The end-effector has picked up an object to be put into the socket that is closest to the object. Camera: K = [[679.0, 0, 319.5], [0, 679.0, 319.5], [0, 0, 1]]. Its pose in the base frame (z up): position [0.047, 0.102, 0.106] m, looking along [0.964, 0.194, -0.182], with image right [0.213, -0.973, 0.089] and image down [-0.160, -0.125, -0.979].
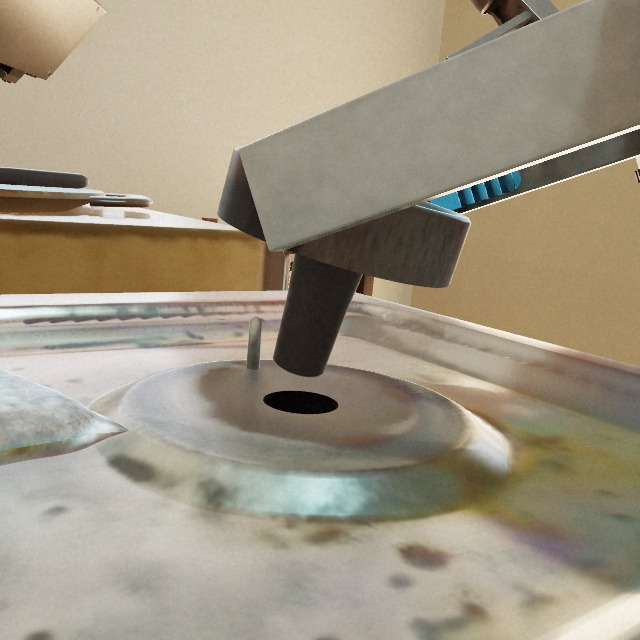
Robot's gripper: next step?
Tilt the object's tail end 12 degrees to the left and 4 degrees away from the viewer, pivoting on its lower end. Then slide it straight in.

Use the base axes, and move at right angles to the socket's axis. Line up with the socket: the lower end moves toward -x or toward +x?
+x

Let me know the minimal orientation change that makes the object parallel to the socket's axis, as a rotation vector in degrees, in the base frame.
[-12, 1, 0]

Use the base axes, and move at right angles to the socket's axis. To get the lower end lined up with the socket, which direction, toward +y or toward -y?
-y

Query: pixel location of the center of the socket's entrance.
(300, 401)

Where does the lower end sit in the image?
(297, 367)

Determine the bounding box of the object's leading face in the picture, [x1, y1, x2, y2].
[271, 356, 322, 378]

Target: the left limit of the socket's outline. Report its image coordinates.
(262, 398)

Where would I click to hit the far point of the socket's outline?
(301, 391)

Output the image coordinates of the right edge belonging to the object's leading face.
(323, 374)

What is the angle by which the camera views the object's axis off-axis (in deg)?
72 degrees

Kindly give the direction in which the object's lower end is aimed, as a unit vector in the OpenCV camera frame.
[-0.29, 0.93, 0.24]

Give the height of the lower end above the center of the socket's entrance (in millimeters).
10.3 mm

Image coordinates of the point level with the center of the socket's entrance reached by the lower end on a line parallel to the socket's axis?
(294, 402)

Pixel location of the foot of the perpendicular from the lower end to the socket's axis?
(303, 366)
